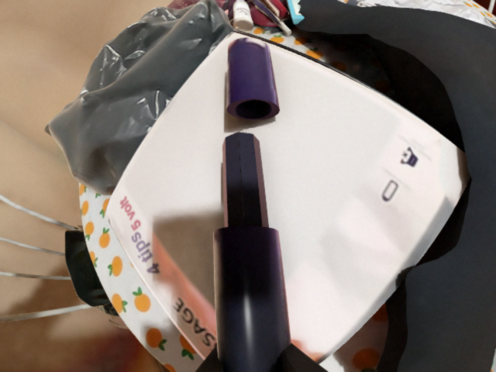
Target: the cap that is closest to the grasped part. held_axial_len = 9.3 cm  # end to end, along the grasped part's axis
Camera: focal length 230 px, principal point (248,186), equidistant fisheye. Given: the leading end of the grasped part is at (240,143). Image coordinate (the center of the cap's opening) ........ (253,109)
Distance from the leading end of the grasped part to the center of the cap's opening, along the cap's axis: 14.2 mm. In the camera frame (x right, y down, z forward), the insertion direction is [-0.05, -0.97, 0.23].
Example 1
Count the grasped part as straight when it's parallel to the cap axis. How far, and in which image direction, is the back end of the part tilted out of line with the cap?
2° to the right
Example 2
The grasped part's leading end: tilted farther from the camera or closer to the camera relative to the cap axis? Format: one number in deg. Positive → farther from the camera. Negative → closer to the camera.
12
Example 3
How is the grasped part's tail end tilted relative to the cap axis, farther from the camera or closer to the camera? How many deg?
12 degrees closer
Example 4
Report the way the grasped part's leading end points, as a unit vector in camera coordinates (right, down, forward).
[-0.07, -0.90, 0.43]
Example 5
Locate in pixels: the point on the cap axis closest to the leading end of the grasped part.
(255,142)
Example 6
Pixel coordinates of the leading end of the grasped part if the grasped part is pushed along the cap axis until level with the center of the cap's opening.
(239,111)
